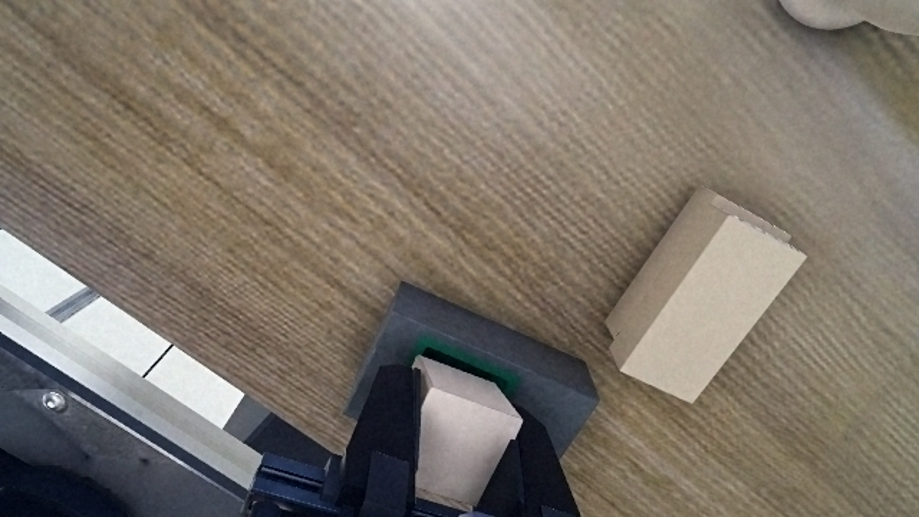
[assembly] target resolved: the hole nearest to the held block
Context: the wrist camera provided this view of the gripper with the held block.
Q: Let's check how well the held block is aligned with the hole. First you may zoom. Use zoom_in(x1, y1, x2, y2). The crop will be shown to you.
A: zoom_in(350, 290, 560, 500)
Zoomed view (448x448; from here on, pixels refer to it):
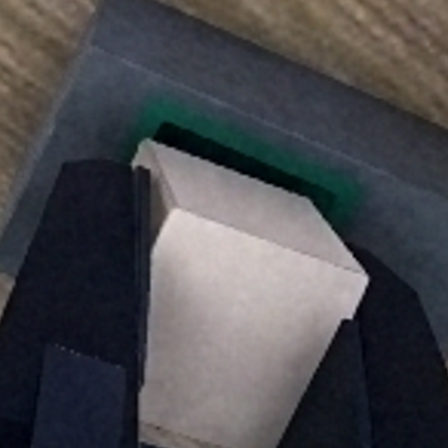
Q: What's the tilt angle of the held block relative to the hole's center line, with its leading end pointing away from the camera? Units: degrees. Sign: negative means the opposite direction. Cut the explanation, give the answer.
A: 14
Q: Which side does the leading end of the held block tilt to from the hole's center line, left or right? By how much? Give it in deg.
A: 12 deg left
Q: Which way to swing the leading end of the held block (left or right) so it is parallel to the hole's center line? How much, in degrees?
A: 12 deg right
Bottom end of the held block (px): [192, 252]
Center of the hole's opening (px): [210, 230]
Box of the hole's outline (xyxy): [84, 118, 340, 333]
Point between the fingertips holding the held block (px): [215, 253]
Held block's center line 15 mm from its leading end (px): [210, 293]
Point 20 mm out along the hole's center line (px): [206, 311]
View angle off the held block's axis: 25 deg
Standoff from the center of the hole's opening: 6.0 mm
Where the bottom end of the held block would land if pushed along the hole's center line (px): [194, 230]
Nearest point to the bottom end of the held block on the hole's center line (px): [209, 252]
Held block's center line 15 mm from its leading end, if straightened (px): [188, 315]
